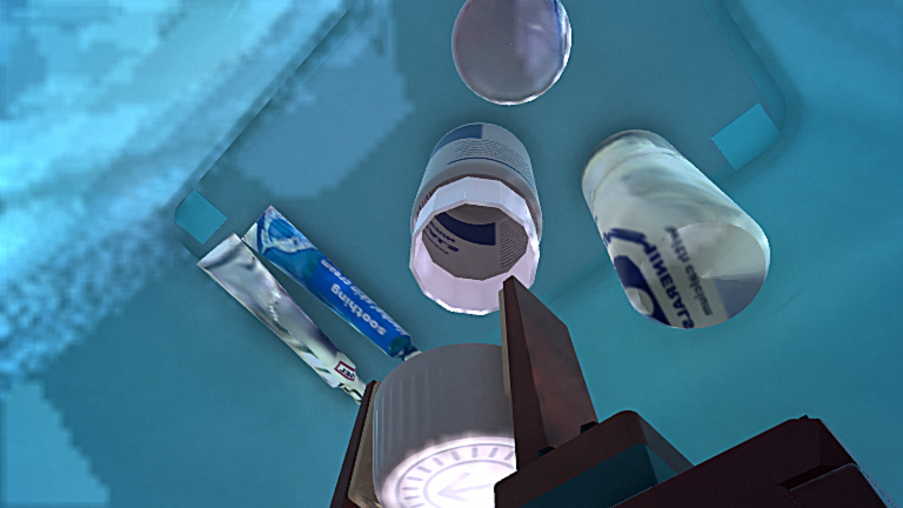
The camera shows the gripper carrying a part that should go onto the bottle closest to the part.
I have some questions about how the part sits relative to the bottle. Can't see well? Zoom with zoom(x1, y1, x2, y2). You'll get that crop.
zoom(210, 38, 680, 508)
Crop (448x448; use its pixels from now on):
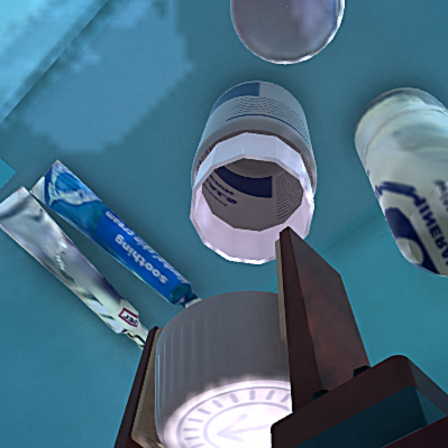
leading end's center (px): [240, 347]
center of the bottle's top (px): [251, 211]
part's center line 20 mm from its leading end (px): [249, 414]
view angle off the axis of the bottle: 28°
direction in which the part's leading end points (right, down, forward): [-0.09, -0.61, 0.78]
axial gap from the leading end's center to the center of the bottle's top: 3.90 cm
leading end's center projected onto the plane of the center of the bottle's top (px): [246, 268]
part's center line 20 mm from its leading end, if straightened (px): [236, 405]
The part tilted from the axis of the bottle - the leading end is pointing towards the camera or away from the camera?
towards
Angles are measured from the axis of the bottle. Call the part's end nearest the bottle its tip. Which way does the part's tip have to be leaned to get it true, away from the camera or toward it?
Away
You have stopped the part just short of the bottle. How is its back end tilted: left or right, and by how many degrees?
Right, 9°
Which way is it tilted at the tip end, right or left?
left
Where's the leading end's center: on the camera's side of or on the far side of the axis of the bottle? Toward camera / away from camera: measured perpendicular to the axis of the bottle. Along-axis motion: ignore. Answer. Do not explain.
far side
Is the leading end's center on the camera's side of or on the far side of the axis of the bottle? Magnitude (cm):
far side, 2.24 cm
